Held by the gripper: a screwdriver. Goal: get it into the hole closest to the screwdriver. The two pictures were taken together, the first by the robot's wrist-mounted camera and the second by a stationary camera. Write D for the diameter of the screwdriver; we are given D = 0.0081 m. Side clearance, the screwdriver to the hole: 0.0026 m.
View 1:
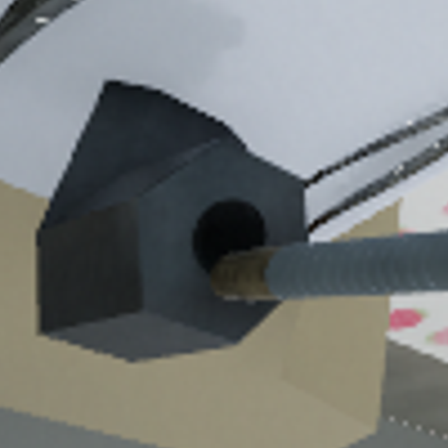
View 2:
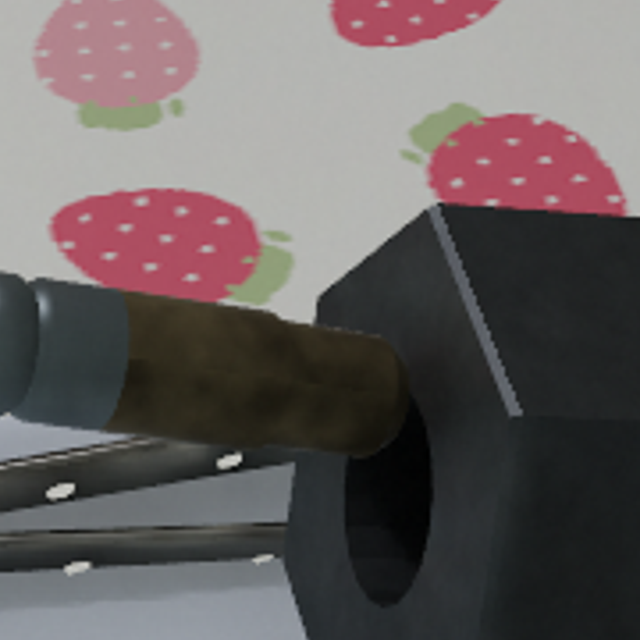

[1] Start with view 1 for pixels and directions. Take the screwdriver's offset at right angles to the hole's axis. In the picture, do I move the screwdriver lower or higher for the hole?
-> Move it higher in the picture.
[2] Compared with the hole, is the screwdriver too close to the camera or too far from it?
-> Too close
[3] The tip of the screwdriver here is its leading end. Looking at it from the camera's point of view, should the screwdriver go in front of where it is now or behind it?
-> behind
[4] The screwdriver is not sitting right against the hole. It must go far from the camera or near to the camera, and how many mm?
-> Far from the camera, by 2 mm.
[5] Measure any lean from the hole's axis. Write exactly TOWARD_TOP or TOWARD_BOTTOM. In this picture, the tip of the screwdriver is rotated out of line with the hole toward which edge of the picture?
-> TOWARD_TOP
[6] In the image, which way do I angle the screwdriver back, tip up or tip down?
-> Tip down
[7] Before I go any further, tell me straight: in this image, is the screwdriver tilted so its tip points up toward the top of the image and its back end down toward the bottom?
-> Yes
